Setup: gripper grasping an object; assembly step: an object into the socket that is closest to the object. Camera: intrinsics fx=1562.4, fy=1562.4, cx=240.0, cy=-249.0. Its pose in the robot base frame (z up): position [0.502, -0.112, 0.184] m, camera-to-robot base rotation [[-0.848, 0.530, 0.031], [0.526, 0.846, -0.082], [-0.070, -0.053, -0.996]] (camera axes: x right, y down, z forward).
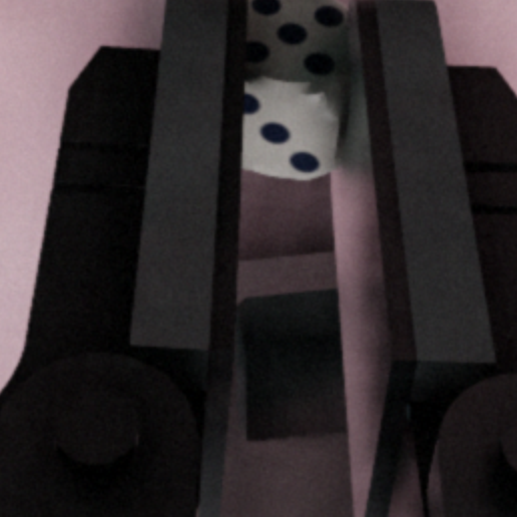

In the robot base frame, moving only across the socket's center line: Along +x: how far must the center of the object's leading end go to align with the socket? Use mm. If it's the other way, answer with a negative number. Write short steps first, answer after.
Move right ≈ 0.1 mm, along [-0.92, 0.38, -0.07]
Move farther from the camera ≈ 1.8 mm, along [-0.16, -0.54, -0.83]
x: 0.1 × -0.92 + 1.8 × -0.16 = -0.4 mm
Answer: -0.4
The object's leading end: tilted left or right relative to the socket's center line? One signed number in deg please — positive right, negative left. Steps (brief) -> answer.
Leading end at [281, 128]
10 mm back along its center line: [290, 47]
If it were straight, that would be at [267, 42]
The difference has a component of 22.0 px right
At about 11.86 px/mm, that's 22.0 / 11.86 = 1.9 mm
Its rear end leans asin(1.9 / 10) = 11° that way, so its leading end points left
Answer: -11
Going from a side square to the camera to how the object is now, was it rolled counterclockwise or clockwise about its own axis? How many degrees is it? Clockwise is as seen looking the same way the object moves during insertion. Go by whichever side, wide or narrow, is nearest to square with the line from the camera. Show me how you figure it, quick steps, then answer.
Across its leading end, its midline runs from [217, 116] to [347, 140]
Square to the camera, that would run from [216, 120] to [347, 136]
So it's rolled about 5° clockwise
Answer: 5 deg clockwise
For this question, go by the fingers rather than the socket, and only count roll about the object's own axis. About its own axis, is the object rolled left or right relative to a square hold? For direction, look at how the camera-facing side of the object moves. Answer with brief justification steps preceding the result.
Across its leading end, its midline runs from [217, 116] to [347, 140]
Square in the fingers, that would run from [215, 125] to [347, 132]
So it's rolled about 10° left
Answer: left
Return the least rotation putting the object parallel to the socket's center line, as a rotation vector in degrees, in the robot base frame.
[7, 4, 9]
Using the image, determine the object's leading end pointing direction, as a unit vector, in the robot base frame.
[0.50, 0.62, -0.61]
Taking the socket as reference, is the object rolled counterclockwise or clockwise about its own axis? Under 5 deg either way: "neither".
clockwise
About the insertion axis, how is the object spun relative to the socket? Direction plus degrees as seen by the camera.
CW 12°
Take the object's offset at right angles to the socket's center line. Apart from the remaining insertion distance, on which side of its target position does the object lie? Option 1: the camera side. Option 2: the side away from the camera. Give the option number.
1
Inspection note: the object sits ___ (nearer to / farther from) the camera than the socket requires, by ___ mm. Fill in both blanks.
Nearer to, 1.8 mm
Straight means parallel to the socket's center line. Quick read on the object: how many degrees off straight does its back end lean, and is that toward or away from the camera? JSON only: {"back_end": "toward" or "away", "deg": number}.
{"back_end": "toward", "deg": 5}
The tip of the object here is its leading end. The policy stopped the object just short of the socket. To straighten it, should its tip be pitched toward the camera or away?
Its tip should be pitched toward the camera.
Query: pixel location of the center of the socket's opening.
[321, 358]
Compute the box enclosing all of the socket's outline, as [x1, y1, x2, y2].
[236, 282, 415, 442]
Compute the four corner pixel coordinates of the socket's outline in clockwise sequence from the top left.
[236, 298], [397, 282], [415, 425], [237, 442]
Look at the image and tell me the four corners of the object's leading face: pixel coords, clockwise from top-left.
[229, 69], [355, 92], [337, 192], [203, 166]
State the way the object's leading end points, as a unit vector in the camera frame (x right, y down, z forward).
[-0.06, 0.82, 0.57]
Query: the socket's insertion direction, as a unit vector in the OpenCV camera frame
[0.14, 0.85, 0.50]
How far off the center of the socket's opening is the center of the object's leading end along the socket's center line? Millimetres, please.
33.1 mm
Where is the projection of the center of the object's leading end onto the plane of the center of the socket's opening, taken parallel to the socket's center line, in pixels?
[322, 374]
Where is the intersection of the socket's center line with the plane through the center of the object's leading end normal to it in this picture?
[280, 113]
